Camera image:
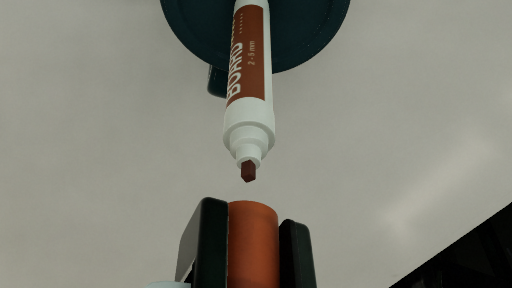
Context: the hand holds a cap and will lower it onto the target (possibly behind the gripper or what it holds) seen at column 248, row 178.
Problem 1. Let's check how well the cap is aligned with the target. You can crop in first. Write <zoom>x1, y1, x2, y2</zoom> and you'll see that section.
<zoom>160, 118, 330, 288</zoom>
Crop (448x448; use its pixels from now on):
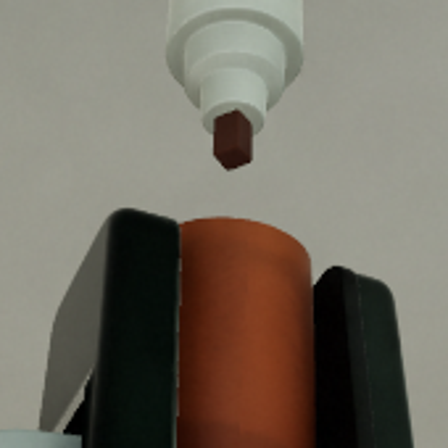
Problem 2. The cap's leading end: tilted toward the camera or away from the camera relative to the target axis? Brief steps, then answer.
Leading end at (228, 260)
20 mm back along its center line: (216, 439)
If it were straight, that would be at (224, 431)
The difference has a component of 8.3 px away from the camera
At about 4.94 px/mm, that's 8.3 / 4.94 = 1.7 mm
Its rear end leans asin(1.7 / 20) = 5° that way, so its leading end points toward the camera
=> toward
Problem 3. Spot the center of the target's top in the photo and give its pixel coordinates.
(232, 159)
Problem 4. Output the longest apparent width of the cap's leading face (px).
167 px
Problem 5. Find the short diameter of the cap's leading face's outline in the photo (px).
86 px
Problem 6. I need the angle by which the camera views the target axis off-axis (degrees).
50°
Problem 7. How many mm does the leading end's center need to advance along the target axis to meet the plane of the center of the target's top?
14.5 mm
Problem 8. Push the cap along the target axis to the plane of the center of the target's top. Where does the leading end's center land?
(230, 159)
